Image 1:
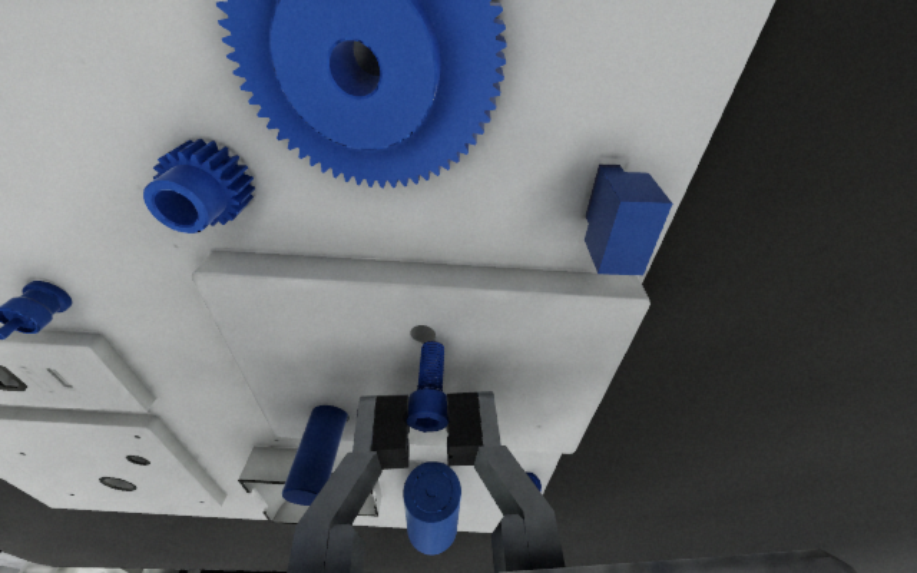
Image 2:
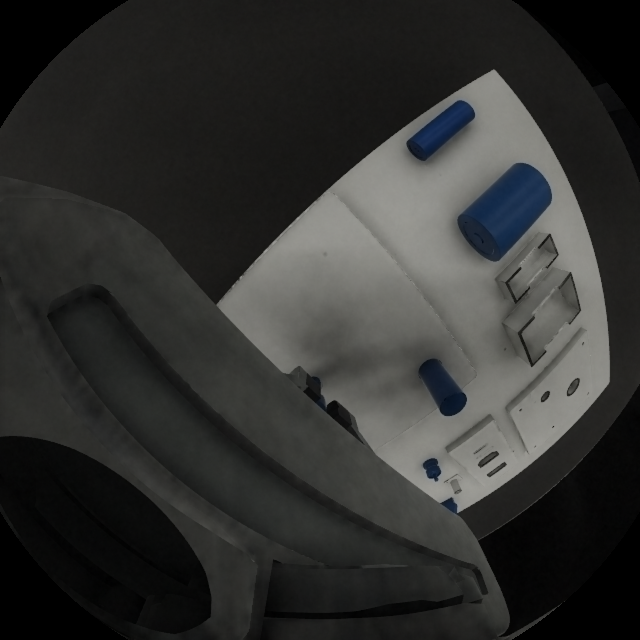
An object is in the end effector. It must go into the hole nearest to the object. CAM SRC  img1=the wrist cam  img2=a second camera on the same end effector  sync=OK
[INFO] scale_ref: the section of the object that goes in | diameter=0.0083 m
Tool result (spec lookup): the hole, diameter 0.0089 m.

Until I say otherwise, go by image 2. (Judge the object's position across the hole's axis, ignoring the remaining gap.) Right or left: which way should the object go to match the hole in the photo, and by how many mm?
Right, 1.1 mm
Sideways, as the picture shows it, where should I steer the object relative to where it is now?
Further right
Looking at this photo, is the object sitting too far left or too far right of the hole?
It's sitting too far left.
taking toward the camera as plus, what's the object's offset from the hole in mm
+4.8 mm
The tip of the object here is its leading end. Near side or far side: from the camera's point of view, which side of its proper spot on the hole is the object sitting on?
Near side
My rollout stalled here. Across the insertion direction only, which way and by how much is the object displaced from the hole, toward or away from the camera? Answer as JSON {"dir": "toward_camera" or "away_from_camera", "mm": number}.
{"dir": "toward_camera", "mm": 4.8}
